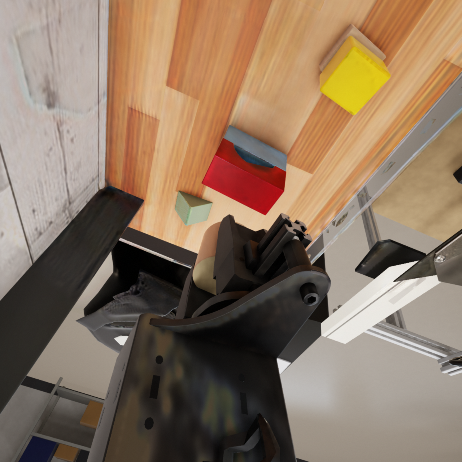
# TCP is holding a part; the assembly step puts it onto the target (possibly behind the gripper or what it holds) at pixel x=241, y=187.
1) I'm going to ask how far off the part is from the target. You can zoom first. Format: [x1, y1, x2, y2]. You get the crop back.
[90, 40, 320, 270]
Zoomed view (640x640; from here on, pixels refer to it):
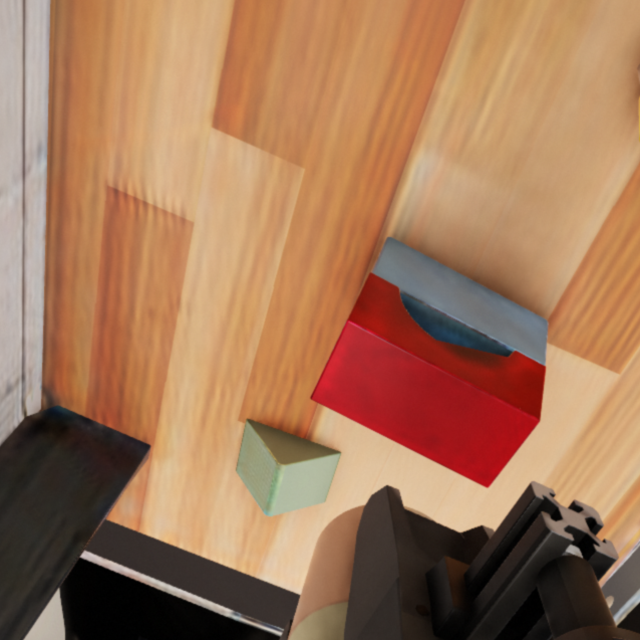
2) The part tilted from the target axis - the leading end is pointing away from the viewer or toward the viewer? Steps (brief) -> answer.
If it were straight, the part would be seen about 47° from end-on
It's seen about 38° from end-on
Its back end leans 47 - 38 = 9° toward the viewer, so its leading end points away from the viewer
Answer: away
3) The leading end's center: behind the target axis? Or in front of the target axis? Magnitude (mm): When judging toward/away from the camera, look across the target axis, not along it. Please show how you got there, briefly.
Leading end at [386, 562], target at [422, 411]
Gap along the axis ≈ 75.2 mm
Pushed straight on, it lands at [438, 364]
Its miss has a component of 49.2 px toward the viewer
Scale that way ≈ 3.06 px/mm
Offset = 49.2 / 3.06 = 16.1 mm
Answer: in front, 16.1 mm
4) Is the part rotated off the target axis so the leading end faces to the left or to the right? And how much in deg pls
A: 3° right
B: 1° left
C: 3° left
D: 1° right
C
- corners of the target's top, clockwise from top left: [346, 321], [541, 420], [488, 489], [308, 402]
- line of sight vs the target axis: 36°
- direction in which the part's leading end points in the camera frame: [0.10, -0.58, 0.81]
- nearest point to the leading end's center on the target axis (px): [368, 610]
